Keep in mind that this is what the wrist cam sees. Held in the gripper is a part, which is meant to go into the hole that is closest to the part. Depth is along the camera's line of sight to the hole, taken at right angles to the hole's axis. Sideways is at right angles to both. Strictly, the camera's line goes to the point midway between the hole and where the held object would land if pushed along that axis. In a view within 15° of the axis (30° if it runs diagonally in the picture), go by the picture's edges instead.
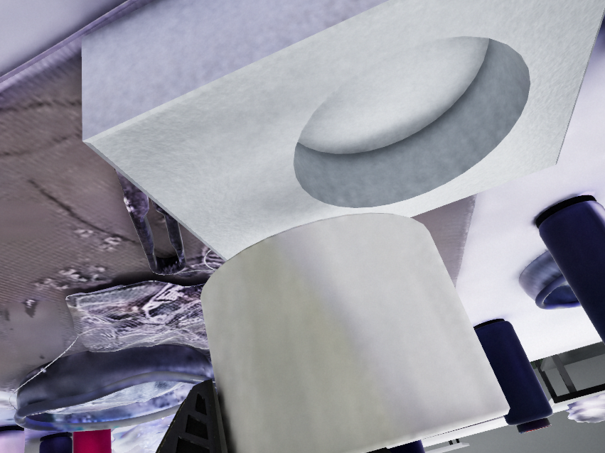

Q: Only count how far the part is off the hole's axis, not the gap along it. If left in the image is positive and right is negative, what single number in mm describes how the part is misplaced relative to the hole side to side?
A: +37.2 mm
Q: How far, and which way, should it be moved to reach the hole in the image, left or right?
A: 37.2 mm right
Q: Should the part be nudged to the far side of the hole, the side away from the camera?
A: No
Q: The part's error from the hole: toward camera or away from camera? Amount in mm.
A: Away from camera, 2.8 mm.
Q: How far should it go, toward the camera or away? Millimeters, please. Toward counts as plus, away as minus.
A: +2.8 mm
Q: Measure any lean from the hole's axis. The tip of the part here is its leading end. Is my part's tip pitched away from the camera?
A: No.
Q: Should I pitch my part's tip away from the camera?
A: Yes.
